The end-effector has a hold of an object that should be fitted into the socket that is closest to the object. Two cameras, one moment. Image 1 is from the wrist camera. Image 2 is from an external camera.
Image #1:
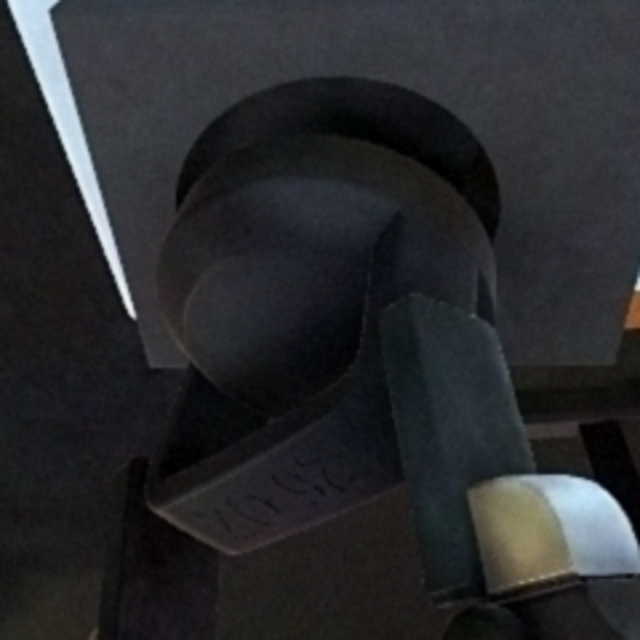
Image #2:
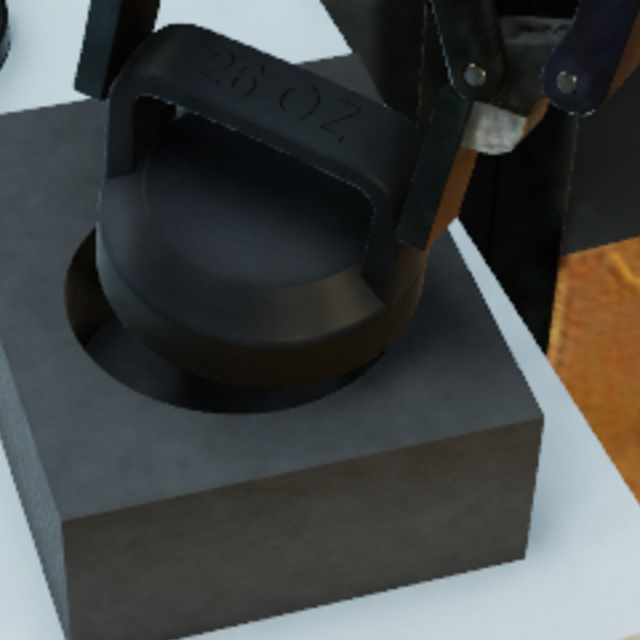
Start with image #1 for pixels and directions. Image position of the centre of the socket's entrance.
(337, 219)

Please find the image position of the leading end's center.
(331, 266)

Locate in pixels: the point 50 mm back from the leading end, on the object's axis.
(284, 468)

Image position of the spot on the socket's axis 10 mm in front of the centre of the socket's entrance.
(336, 246)

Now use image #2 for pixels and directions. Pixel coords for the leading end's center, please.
(261, 258)

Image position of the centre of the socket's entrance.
(235, 291)

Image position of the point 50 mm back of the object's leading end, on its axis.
(275, 109)

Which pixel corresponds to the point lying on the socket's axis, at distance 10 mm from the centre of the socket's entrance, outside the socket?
(235, 260)

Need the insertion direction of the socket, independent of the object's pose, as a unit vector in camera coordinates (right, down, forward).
[-0.06, 0.64, 0.77]

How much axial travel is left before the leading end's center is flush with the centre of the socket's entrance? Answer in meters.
0.0102 m

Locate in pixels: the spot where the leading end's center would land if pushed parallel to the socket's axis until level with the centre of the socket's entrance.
(260, 290)

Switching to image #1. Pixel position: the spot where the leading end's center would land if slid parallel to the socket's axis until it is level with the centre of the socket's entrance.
(332, 237)

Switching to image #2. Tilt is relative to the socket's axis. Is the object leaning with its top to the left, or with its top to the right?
Top to the right

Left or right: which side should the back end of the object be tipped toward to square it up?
Left

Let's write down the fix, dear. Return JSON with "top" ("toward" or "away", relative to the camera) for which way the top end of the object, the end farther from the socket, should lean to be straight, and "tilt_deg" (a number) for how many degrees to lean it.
{"top": "away", "tilt_deg": 7}

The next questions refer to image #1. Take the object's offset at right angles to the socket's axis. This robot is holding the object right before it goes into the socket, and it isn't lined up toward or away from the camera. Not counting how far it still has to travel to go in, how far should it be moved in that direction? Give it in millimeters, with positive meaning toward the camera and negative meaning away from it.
+5.9 mm

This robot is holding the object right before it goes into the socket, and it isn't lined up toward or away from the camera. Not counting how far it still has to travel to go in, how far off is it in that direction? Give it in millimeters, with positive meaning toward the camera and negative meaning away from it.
-5.9 mm

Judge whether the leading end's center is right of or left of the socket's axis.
left
